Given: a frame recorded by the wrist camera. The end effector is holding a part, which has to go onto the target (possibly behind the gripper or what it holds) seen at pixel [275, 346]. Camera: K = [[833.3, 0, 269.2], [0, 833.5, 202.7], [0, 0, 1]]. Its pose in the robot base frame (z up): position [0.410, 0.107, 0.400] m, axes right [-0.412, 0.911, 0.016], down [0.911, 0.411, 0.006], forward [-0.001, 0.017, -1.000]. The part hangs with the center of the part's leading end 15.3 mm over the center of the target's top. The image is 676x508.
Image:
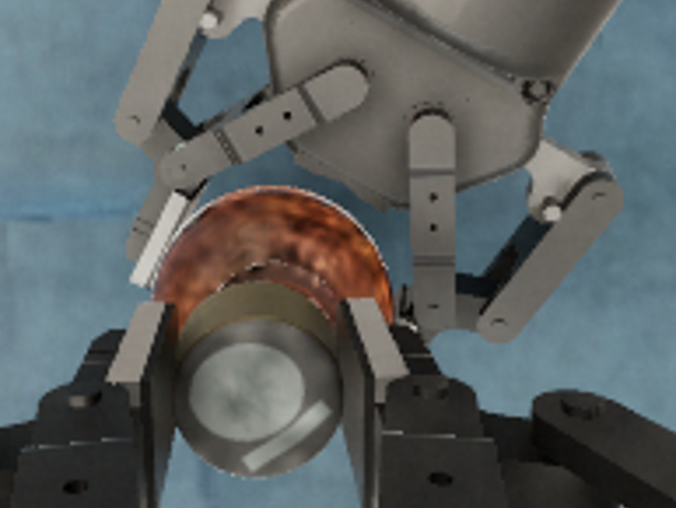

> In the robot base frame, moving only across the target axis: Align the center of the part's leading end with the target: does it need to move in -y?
No

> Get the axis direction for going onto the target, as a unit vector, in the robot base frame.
[0.00, 0.00, -1.00]

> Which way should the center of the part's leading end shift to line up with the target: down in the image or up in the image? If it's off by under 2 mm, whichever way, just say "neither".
neither

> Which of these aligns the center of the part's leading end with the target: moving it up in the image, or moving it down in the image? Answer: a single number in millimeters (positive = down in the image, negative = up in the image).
0

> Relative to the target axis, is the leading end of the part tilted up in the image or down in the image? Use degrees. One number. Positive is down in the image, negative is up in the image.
-11

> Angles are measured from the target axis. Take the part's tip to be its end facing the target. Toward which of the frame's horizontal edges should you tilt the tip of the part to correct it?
Toward the bottom edge
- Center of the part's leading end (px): (257, 360)
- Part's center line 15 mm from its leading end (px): (258, 393)
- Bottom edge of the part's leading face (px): (257, 435)
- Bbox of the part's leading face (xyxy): [175, 281, 338, 435]
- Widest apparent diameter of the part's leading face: 164 px
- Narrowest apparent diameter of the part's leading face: 153 px
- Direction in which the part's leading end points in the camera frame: [-0.03, -0.20, 0.98]
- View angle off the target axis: 10°
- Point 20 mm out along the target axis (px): (278, 366)
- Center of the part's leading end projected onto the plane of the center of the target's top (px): (257, 345)
